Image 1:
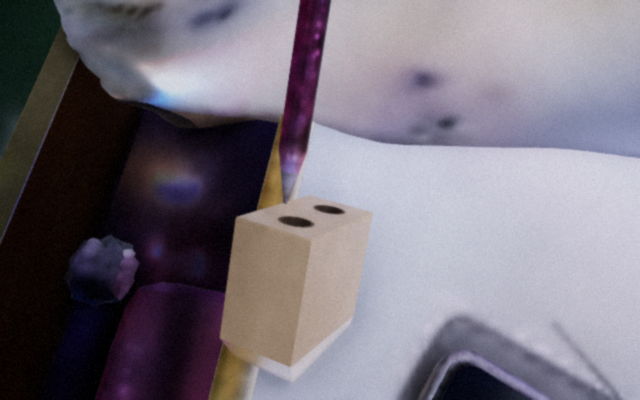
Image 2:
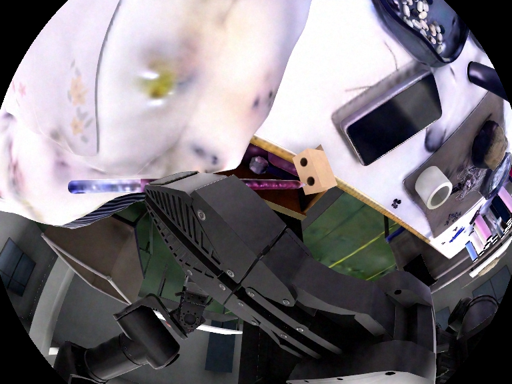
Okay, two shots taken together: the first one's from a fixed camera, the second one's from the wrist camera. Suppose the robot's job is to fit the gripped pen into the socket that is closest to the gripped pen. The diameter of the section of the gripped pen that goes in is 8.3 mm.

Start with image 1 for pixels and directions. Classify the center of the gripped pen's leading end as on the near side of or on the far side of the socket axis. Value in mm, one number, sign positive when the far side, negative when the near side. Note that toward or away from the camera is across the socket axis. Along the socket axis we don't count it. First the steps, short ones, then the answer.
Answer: Image 1: leading end at (285, 203), socket at (296, 221)
Image 2: leading end at (306, 184), socket at (310, 181)
Let g be the gap along the axis, d the offset away from image 1's camera, and s the offset to the right in image 1
s ≈ -3.9 mm
In image 1 it looks 4.5 mm out along the axis: 0.96 g + 0.27 d = 4.5
In image 2 it looks 3.2 mm across the axis (down is positive): -0.72 d - 0.7 s = 3.2
Solving: g = 4.9 mm, d = -0.7 mm
=> -0.7
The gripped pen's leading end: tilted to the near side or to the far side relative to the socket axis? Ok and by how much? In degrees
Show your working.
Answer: If it were straight, the gripped pen would be seen about 76° from end-on
It's seen about 82° from end-on
Its back end leans 82 - 76 = 6° to the far side, so its leading end points to the near side
=> 6° to the near side
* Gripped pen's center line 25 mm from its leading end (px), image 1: (298, 114)
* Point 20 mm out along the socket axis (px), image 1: (307, 152)
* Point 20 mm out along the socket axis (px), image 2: (299, 182)
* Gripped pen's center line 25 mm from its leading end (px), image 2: (290, 184)
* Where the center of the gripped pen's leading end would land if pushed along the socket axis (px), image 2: (309, 184)
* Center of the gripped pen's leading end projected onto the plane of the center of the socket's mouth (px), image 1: (282, 220)
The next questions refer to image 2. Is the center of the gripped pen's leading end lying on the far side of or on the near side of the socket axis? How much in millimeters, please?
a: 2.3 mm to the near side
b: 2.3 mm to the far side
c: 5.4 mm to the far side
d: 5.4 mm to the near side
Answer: b
